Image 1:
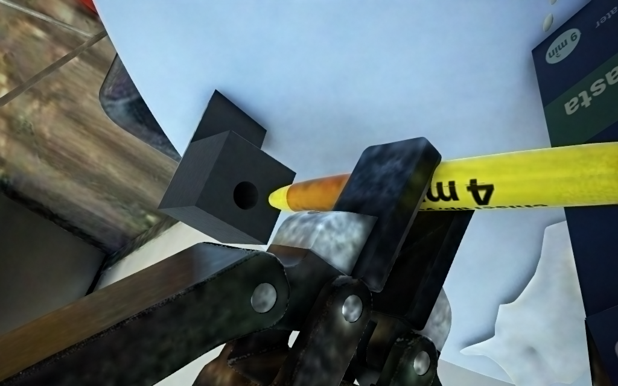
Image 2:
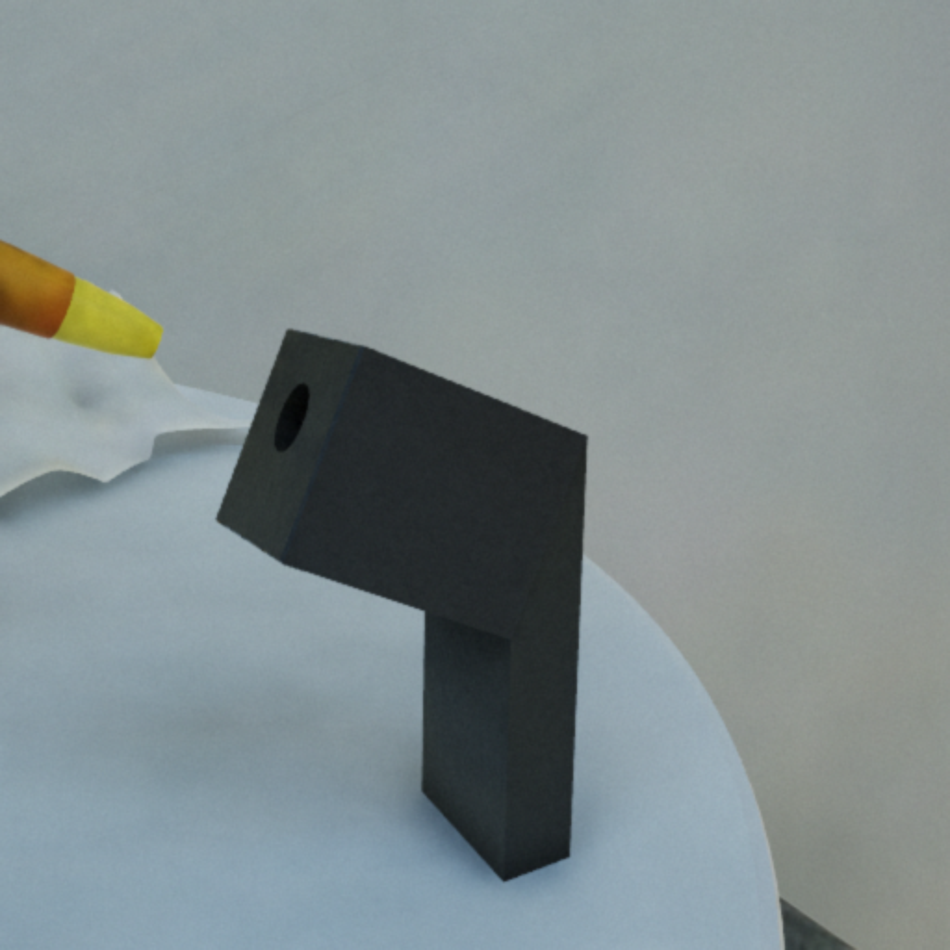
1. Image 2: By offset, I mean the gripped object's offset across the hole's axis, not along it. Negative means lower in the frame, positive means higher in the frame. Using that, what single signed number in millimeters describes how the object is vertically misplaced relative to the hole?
+3 mm
